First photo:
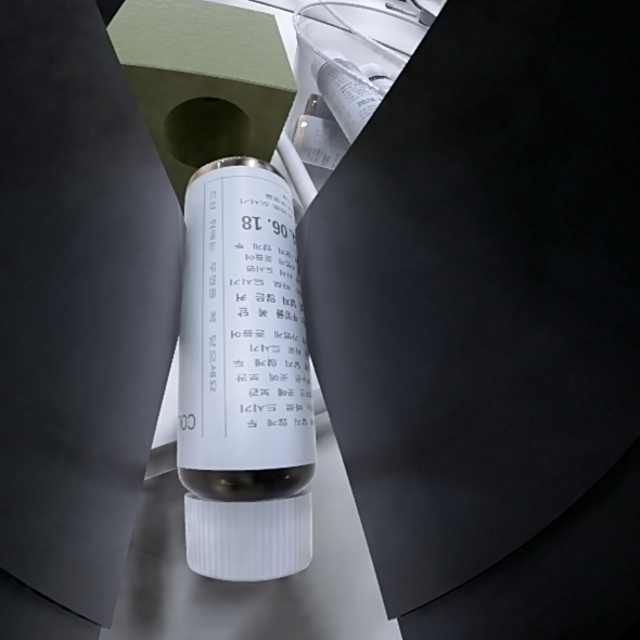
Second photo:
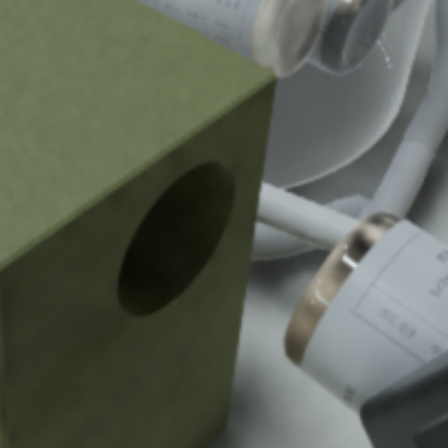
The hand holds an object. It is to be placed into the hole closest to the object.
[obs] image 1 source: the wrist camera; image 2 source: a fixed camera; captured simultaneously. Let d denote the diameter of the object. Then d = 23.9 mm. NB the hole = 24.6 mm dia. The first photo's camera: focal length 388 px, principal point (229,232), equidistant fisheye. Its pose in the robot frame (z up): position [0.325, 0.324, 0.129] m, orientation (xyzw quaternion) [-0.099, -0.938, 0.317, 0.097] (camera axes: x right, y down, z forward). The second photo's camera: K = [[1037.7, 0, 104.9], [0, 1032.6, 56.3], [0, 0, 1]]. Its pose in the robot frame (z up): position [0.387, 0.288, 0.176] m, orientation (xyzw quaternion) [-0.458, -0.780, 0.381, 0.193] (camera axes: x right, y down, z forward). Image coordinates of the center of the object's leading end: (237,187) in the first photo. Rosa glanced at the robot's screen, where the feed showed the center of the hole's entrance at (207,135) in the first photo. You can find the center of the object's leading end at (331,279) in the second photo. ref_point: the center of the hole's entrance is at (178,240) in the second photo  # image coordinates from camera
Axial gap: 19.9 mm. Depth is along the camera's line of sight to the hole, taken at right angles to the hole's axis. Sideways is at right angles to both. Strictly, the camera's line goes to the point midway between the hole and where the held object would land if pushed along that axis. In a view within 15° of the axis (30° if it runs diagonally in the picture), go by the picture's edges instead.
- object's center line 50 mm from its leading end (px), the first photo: (245,415)
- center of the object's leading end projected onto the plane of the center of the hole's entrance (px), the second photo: (213,204)
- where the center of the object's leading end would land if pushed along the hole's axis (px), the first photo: (235,135)
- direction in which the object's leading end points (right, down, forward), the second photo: [-0.73, -0.49, 0.47]
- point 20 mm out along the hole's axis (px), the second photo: (297,320)
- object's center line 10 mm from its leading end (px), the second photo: (398,326)
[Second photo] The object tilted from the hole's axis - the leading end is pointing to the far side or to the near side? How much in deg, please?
near side, 6 degrees
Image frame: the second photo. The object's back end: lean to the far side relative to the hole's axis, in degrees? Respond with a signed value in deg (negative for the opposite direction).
6
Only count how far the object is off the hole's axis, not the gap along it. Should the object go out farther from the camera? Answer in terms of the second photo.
No
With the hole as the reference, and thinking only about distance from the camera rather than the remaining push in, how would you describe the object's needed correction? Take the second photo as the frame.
Closer to the camera
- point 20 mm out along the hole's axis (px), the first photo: (204,188)
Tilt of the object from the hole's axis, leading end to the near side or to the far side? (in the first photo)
near side
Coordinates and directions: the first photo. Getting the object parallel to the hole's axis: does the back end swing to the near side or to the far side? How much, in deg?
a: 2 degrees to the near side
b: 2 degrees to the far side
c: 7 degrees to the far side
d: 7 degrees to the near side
d
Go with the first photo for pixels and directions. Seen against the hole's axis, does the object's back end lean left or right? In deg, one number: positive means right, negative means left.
0
